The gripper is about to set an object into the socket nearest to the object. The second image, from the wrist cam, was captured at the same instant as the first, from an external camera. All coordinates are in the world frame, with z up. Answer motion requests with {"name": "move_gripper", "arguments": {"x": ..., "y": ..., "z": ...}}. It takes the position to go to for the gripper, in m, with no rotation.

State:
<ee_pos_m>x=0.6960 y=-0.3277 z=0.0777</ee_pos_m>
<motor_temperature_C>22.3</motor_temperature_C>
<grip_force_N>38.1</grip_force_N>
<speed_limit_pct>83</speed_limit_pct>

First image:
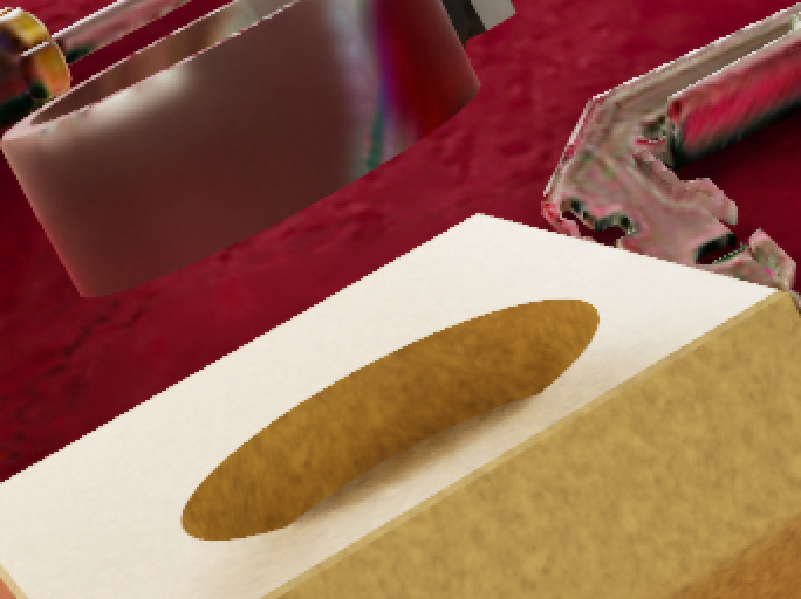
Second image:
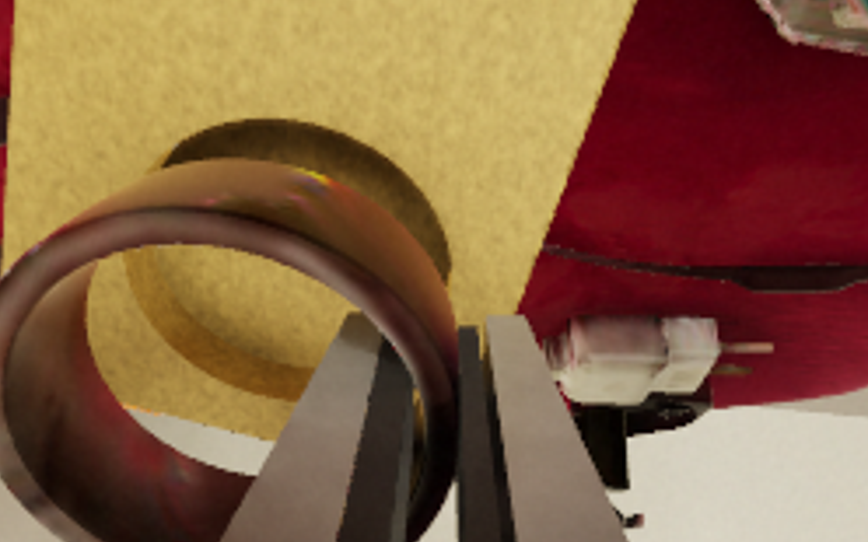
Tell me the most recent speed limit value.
83%

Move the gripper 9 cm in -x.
{"name": "move_gripper", "arguments": {"x": 0.6060, "y": -0.3277, "z": 0.0777}}
